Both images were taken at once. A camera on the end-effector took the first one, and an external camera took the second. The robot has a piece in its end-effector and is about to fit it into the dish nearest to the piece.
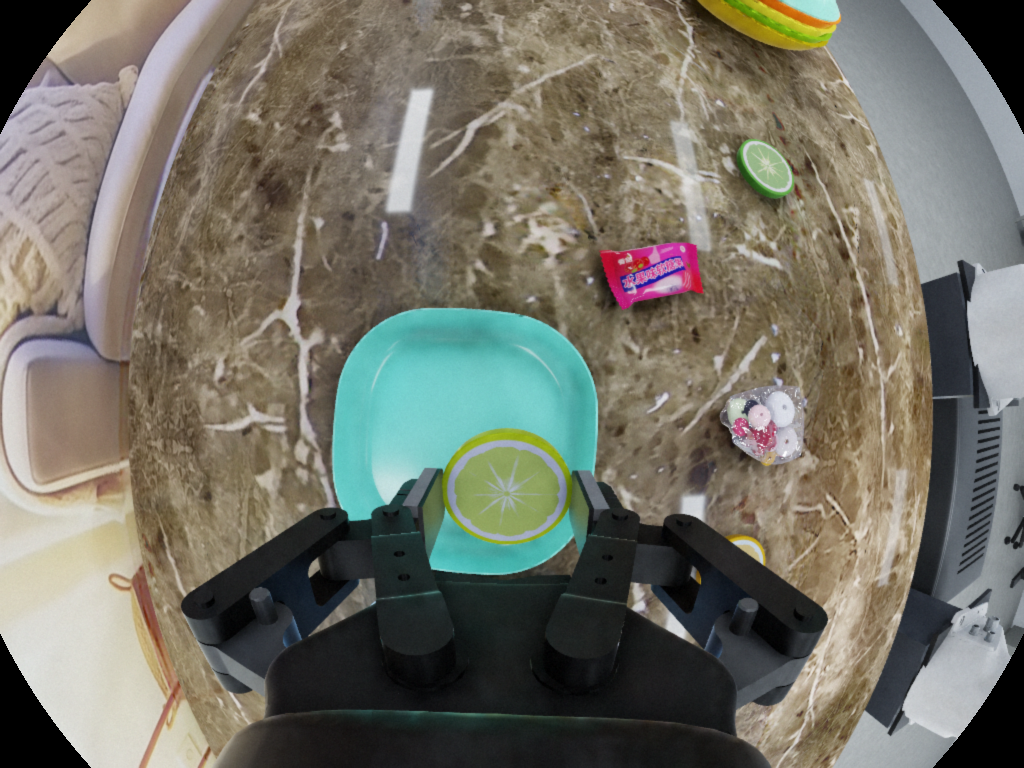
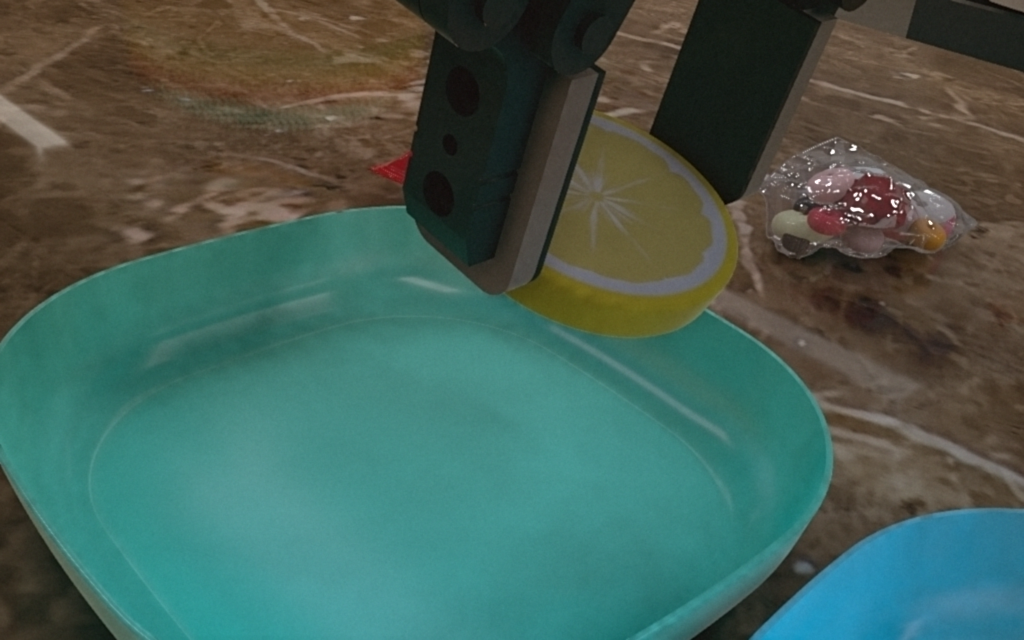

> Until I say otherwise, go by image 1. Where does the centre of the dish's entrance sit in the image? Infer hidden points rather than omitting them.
x=458, y=445
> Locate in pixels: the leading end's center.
x=507, y=483
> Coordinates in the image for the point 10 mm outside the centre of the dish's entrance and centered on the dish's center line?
x=456, y=447
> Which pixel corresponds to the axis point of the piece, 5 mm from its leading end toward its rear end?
x=507, y=489
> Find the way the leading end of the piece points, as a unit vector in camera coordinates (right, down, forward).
[0.01, -0.27, 0.96]
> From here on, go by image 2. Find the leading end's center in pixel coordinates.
x=579, y=231
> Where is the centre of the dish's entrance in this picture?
x=418, y=380
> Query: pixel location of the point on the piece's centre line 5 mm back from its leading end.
x=590, y=209
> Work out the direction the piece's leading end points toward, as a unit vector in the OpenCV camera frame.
[-0.31, 0.68, 0.66]
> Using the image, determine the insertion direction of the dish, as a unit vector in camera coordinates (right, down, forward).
[-0.10, 0.86, 0.50]
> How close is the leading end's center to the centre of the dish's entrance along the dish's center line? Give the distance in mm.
28.1 mm
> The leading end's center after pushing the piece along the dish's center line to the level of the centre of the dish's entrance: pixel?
x=560, y=368
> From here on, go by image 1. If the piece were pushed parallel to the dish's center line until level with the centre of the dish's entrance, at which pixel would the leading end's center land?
x=507, y=472
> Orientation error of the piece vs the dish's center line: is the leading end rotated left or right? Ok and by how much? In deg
right, 1°
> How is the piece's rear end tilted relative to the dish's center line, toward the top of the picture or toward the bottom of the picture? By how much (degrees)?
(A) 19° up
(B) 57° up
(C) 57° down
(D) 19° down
D
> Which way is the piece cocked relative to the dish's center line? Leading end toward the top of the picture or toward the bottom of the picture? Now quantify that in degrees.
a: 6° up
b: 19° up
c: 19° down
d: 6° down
b
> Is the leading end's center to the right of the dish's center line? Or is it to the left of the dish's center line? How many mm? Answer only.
right, 23.4 mm
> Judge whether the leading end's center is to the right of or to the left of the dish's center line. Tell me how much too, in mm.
right, 23.4 mm
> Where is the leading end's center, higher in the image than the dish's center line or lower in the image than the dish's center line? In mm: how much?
lower, 13.1 mm
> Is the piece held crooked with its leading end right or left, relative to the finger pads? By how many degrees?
0°
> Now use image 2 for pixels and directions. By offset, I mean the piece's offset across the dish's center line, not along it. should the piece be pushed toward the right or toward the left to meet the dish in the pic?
toward the left
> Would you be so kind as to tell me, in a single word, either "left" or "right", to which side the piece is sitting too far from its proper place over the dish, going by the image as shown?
right
